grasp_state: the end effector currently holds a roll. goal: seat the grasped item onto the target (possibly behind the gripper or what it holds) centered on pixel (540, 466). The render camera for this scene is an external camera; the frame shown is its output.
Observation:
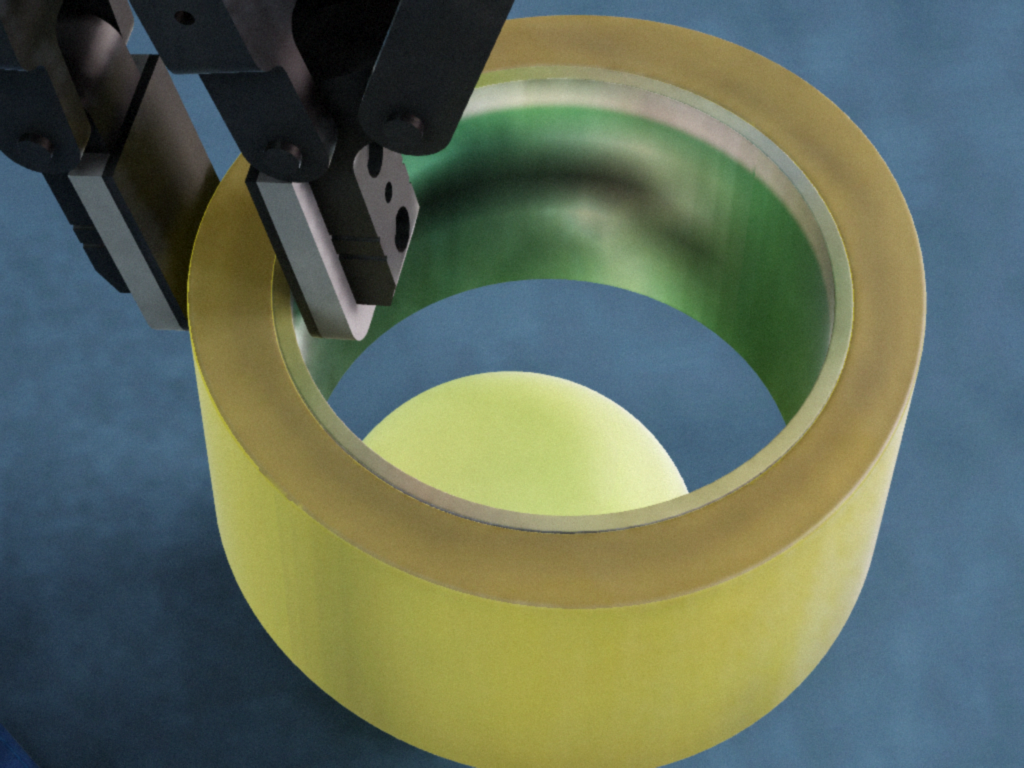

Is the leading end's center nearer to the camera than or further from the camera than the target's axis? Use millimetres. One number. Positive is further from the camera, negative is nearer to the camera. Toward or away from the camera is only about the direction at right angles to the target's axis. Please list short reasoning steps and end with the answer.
Leading end at x=554, y=473, target at x=540, y=466
Gap along the axis ≈ 11.2 mm
Pushed straight on, it lands at x=542, y=509
Its miss has a component of 39.9 px nearer to the camera
Scale that way ≈ 5.35 px/mm
Offset = 39.9 / 5.35 = 7.5 mm
Answer: -7.5
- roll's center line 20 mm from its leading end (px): x=557, y=400
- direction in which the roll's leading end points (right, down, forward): [-0.01, 0.57, 0.82]
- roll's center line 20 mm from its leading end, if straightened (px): x=576, y=405
